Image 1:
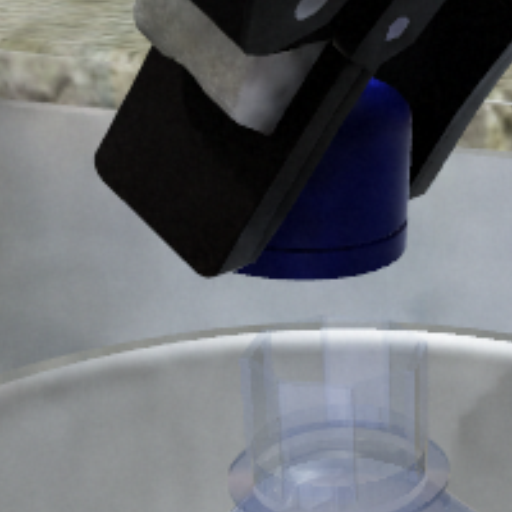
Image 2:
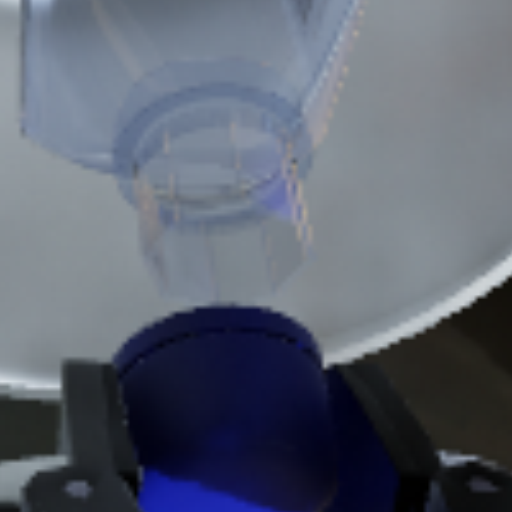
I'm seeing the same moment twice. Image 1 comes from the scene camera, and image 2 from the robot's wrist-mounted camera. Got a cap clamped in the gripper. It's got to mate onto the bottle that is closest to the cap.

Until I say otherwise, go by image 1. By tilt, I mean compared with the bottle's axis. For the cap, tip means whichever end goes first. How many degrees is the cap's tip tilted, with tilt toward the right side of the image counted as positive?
-3°
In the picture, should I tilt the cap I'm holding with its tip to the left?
No
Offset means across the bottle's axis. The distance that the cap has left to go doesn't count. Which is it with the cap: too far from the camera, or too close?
Too far from the camera, 7.5 mm.
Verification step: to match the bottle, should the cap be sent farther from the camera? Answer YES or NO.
NO
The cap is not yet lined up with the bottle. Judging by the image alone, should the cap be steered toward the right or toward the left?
Toward the right
